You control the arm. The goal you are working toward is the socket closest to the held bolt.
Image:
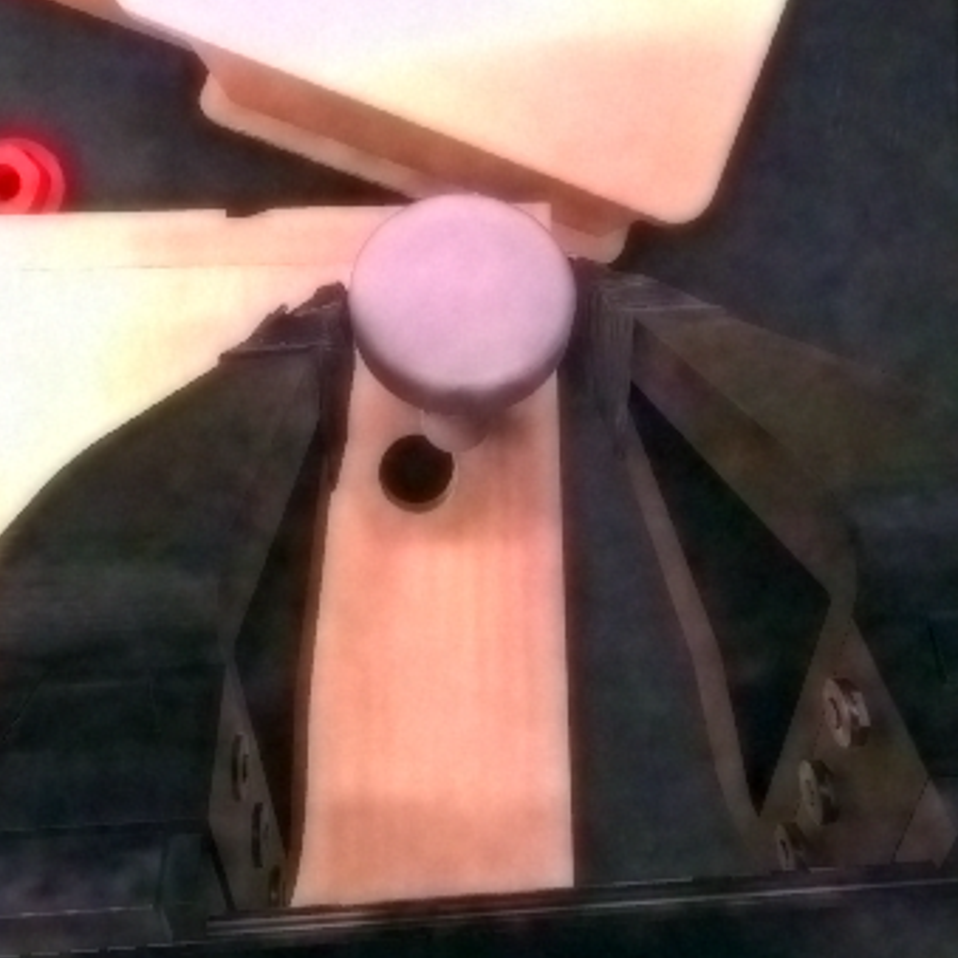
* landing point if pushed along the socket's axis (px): (452, 415)
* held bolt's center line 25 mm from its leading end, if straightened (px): (465, 433)
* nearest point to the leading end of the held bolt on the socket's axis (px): (419, 481)

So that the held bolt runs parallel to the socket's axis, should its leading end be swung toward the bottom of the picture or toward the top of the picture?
up

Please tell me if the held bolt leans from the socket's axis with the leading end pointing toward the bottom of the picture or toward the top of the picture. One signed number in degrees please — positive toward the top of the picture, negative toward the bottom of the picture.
-26

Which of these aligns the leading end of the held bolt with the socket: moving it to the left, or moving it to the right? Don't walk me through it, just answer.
left

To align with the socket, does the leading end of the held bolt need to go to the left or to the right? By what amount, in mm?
left, 7.2 mm
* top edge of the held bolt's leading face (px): (455, 388)
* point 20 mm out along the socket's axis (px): (421, 488)
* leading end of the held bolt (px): (455, 420)

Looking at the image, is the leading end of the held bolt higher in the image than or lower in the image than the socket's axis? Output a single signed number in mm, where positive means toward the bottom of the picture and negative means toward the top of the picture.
-11.9

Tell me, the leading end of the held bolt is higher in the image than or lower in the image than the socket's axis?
higher
